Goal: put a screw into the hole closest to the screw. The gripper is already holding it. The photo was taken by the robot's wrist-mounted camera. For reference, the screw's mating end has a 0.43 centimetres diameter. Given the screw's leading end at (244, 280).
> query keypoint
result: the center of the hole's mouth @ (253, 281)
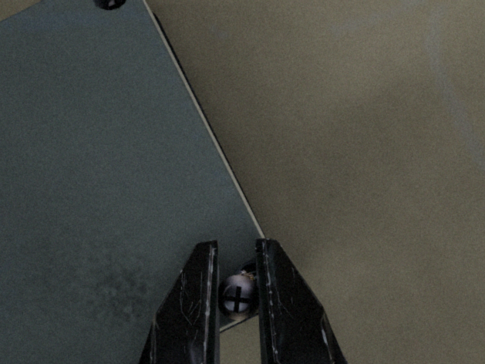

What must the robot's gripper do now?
Swing the screw's tail end 8 degrees up in the image, pivoting on its leading end. Shift the screw 2 mm right. Then slide it straight in.

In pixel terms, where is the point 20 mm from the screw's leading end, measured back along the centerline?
(238, 295)

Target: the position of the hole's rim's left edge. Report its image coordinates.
(232, 281)

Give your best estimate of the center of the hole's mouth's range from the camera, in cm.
13.1 cm

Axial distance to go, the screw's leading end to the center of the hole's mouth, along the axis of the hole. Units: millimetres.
Hard to tell from nearly end-on: roughly 0 to 7 mm. A look from the side would settle it.

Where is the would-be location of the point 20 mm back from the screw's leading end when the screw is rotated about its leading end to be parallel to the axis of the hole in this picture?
(237, 278)

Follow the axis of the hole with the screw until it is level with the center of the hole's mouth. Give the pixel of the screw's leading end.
(244, 280)
